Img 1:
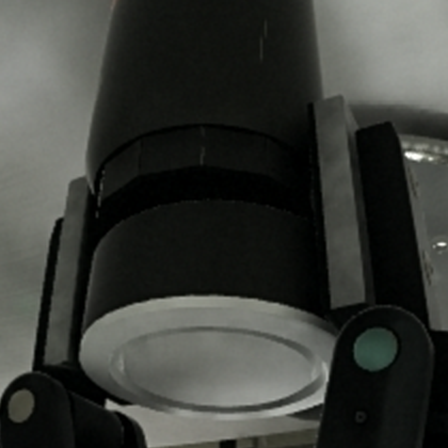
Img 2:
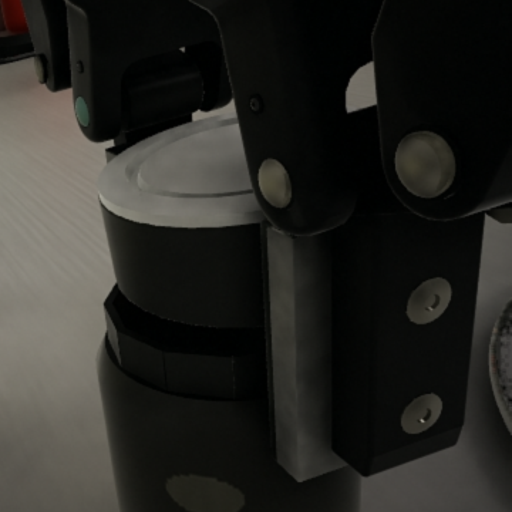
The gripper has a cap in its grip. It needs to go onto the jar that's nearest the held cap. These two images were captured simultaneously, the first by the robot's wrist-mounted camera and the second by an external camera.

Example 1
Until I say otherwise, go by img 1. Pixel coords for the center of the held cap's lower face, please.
(221, 277)
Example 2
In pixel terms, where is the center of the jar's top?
(206, 233)
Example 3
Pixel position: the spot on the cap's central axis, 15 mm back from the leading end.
(218, 363)
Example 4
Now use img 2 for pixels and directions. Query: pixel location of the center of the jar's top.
(218, 294)
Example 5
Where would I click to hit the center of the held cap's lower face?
(250, 254)
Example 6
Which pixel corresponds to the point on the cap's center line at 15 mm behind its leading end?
(239, 163)
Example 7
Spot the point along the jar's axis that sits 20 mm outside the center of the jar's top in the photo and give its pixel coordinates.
(210, 173)
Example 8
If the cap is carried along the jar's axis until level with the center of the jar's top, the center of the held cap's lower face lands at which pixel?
(251, 284)
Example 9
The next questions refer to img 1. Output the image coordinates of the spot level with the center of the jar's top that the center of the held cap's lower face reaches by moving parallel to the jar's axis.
(222, 249)
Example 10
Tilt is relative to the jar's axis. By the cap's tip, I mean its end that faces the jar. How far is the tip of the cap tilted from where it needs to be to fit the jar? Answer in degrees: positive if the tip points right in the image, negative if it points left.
+2.0°
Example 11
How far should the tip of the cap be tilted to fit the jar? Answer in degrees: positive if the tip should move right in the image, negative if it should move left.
-2.0°
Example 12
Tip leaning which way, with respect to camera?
Away from the camera.
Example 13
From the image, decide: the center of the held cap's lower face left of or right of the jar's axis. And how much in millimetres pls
Right, 2.5 mm
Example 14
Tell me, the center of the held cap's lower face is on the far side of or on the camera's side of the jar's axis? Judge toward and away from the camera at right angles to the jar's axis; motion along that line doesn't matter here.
Far side
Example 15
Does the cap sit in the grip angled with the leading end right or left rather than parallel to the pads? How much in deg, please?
Right, 0.4°
